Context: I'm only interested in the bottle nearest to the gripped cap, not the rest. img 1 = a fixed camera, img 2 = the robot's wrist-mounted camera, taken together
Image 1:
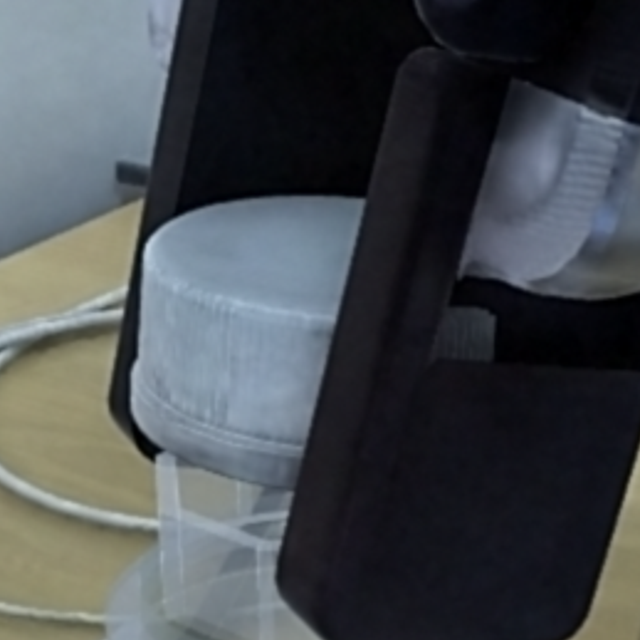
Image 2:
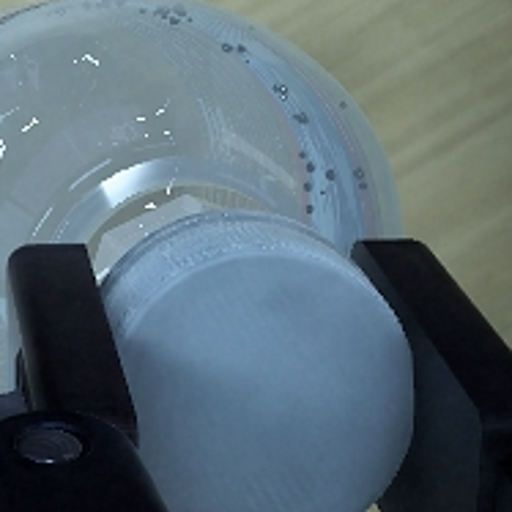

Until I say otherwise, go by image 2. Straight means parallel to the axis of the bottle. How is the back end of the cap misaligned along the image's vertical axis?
Tilted down
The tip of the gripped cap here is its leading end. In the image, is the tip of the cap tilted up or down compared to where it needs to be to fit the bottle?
up
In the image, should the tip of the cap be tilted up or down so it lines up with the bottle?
down
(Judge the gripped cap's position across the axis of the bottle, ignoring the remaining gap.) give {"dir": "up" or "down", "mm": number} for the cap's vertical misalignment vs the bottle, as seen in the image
{"dir": "down", "mm": 2.5}
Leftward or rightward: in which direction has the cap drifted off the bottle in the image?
Rightward
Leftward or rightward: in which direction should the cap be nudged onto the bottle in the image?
Leftward
